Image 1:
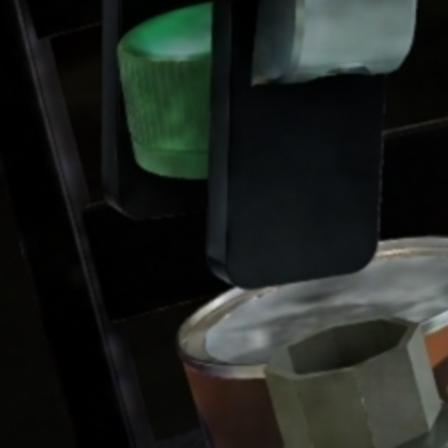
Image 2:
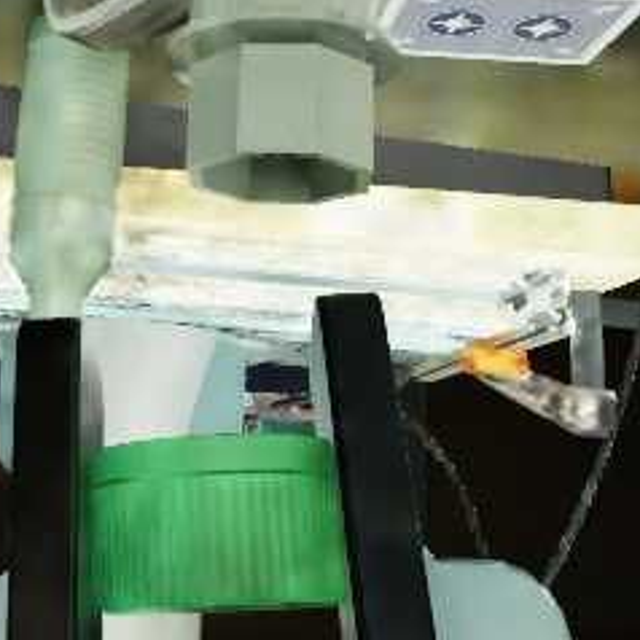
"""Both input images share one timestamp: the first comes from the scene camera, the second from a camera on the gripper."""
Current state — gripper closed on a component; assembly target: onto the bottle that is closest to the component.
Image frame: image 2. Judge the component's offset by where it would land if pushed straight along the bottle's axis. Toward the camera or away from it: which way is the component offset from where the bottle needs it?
Away

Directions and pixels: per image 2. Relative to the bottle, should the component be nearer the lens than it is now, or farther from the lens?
Nearer

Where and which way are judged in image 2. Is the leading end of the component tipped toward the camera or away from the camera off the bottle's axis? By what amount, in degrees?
4° away

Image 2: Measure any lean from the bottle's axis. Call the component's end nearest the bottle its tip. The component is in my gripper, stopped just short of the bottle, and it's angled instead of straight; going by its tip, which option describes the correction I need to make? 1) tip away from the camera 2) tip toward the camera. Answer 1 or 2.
2

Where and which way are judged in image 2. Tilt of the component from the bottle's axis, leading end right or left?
Left

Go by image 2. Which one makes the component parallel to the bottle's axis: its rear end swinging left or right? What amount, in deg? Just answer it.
7° left

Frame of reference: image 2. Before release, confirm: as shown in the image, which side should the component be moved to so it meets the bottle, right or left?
Right

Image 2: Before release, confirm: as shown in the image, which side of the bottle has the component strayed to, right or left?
Left
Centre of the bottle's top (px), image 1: (341, 346)
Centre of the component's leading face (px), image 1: (236, 142)
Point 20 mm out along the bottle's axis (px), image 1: (302, 204)
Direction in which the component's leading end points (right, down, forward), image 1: [0.11, 0.93, 0.35]
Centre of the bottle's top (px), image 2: (278, 180)
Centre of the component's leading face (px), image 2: (209, 450)
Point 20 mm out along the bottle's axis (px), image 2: (273, 362)
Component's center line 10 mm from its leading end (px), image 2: (217, 549)
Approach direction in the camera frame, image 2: [0.08, -0.95, 0.30]
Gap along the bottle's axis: 29.2 mm
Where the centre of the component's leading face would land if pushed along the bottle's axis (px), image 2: (221, 187)
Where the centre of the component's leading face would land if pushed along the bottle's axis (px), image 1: (293, 349)

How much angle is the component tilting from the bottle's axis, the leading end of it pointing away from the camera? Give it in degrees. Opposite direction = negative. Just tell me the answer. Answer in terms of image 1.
+5

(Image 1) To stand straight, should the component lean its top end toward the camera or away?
away
